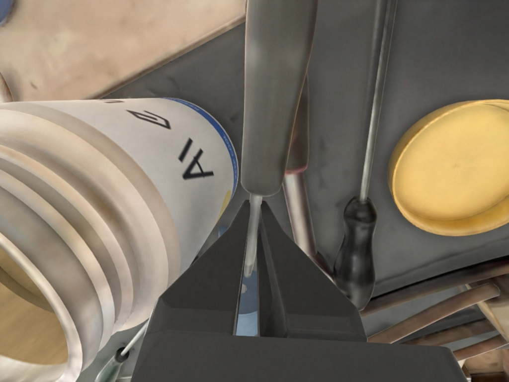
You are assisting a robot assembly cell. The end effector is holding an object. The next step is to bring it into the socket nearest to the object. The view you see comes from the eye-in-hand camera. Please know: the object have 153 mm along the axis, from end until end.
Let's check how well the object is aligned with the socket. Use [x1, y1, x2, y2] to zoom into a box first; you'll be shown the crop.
[180, 220, 280, 320]
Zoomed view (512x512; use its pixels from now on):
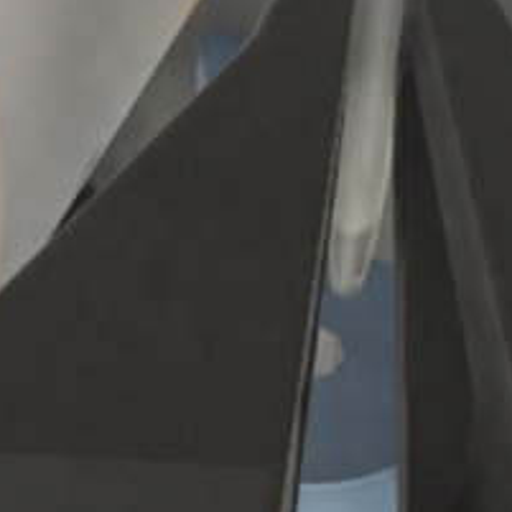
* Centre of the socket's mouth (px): (310, 350)
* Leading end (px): (346, 287)
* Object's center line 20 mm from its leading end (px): (359, 170)
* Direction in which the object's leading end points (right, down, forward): [-0.09, 0.86, 0.50]
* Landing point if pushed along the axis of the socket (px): (339, 342)
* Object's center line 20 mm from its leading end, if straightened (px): (360, 155)
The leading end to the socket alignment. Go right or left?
Left
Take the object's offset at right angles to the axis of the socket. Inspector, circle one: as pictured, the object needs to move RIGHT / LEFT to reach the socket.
Left
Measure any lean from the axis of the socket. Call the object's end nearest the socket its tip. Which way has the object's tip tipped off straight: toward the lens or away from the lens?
Away from the lens, by 7°.
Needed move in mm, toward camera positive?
1.8 mm
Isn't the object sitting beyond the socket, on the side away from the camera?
Yes
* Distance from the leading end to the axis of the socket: 0.0040 m
